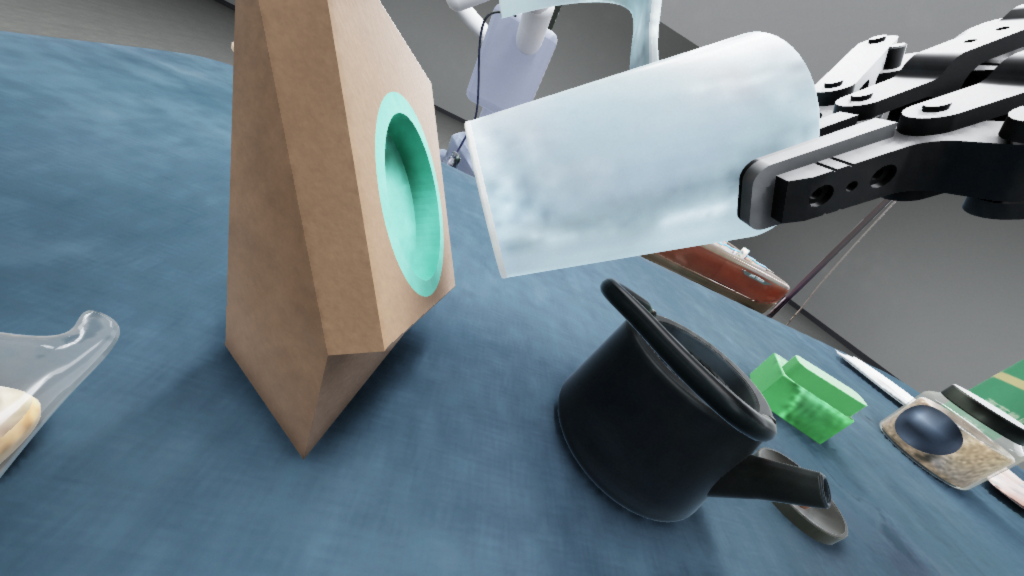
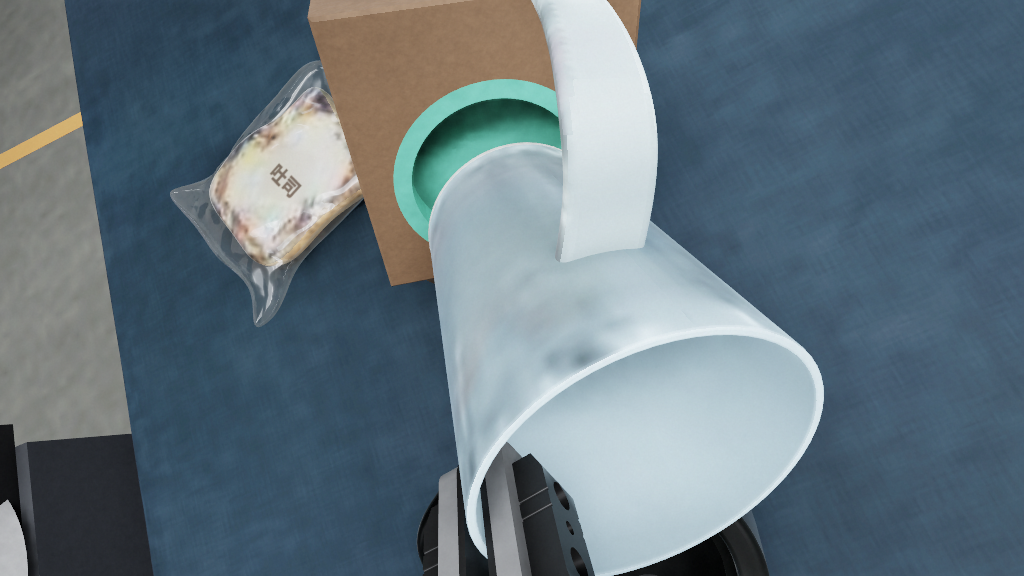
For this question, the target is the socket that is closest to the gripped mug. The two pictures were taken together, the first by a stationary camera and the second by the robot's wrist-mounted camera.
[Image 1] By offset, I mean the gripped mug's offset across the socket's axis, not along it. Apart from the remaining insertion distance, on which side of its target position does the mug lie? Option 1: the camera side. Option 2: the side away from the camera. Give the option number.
2
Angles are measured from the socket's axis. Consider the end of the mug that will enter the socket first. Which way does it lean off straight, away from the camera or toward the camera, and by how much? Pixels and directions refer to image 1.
Toward the camera, 4.3°
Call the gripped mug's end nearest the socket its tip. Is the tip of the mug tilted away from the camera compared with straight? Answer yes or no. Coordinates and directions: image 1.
no
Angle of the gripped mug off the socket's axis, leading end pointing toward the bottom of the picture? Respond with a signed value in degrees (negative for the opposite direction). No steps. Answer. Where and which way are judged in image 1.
7.8
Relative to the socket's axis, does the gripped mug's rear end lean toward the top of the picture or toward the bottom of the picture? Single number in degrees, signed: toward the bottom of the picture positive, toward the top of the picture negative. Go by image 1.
-7.8
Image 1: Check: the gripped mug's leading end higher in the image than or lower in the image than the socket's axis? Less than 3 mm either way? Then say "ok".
Lower
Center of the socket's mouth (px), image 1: (418, 201)
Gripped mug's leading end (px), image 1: (484, 205)
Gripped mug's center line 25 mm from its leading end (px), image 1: (543, 191)
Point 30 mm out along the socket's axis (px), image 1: (491, 195)
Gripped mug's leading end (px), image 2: (517, 228)
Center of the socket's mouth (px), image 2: (497, 179)
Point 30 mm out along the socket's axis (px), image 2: (513, 227)
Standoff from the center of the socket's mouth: 26.5 mm
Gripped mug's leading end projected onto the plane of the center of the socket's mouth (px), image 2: (502, 186)
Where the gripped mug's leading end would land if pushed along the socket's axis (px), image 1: (421, 210)
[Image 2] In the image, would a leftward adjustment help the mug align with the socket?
Yes
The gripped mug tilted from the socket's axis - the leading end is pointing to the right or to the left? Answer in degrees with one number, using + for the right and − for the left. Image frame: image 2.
-5.1
